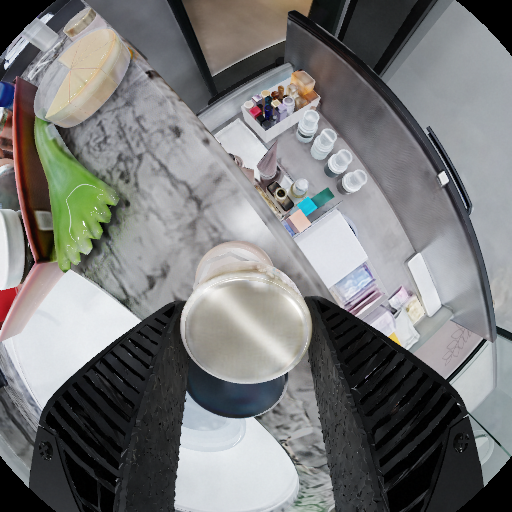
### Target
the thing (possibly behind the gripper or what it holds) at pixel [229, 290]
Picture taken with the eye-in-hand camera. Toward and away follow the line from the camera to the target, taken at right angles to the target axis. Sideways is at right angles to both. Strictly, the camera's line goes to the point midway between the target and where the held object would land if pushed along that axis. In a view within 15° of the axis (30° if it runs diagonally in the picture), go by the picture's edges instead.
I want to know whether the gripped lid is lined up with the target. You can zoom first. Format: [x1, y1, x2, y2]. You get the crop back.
[130, 170, 360, 400]
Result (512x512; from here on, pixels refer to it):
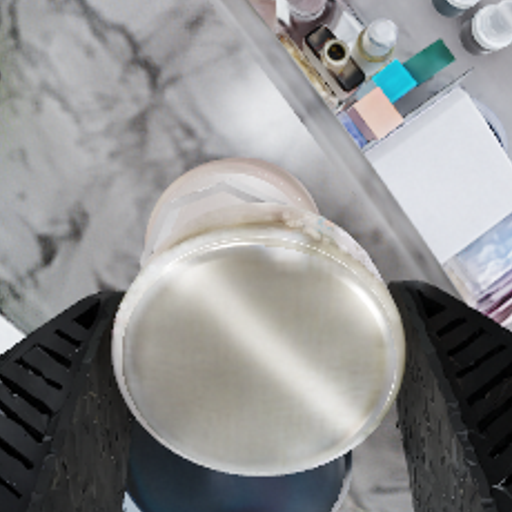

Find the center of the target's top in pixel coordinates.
(221, 268)

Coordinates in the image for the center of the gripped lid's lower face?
(259, 322)

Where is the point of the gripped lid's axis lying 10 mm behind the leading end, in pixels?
(258, 361)

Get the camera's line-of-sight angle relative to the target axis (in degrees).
17°

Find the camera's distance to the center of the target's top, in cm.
8.4 cm

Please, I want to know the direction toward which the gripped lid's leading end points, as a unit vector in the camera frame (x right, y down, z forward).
[-0.02, -0.22, 0.98]

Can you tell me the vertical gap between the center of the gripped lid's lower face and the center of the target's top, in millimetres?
16.8 mm

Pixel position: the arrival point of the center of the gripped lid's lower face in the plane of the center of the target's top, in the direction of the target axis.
(269, 287)

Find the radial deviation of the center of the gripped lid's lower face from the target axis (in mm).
8.7 mm
